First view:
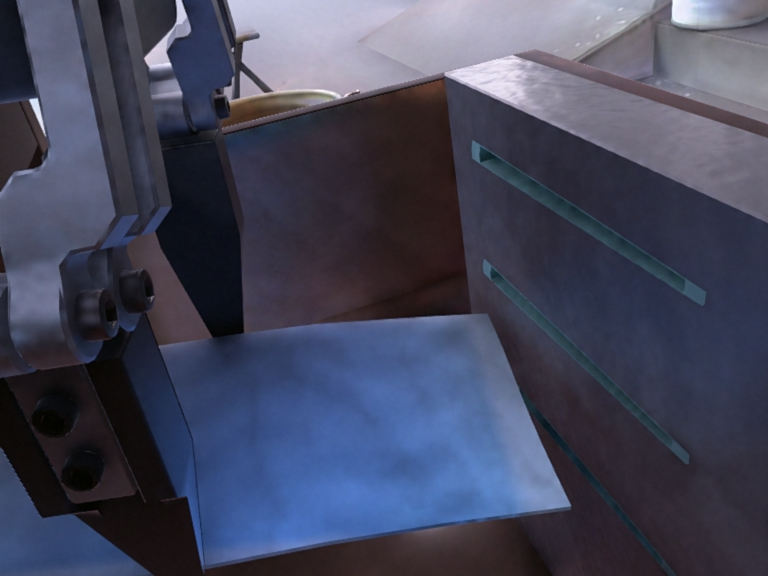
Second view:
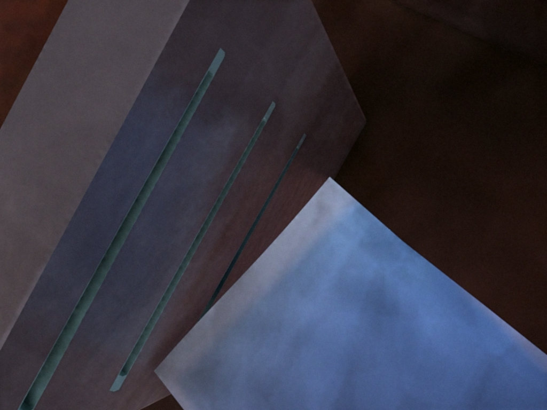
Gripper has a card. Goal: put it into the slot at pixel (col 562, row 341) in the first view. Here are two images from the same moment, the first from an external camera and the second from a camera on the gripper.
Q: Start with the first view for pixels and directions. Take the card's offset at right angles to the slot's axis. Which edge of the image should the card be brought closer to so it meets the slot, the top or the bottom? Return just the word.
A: top
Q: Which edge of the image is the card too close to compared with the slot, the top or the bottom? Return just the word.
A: bottom
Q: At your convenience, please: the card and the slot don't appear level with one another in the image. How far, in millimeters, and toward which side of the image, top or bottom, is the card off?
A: Toward the bottom, 8.0 mm
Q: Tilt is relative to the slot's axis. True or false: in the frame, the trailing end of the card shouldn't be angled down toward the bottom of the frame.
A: False
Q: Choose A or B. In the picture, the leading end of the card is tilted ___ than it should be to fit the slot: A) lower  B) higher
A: A
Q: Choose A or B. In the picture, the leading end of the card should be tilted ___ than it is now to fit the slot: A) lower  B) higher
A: B
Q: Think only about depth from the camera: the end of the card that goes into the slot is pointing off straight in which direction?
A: Toward the camera
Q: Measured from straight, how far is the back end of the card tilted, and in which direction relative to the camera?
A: 8°, away from the camera
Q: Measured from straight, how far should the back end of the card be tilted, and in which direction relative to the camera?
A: 8°, toward the camera
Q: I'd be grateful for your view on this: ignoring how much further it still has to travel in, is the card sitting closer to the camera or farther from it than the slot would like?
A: farther
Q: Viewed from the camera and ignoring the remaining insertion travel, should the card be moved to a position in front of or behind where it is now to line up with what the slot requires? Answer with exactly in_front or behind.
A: in_front
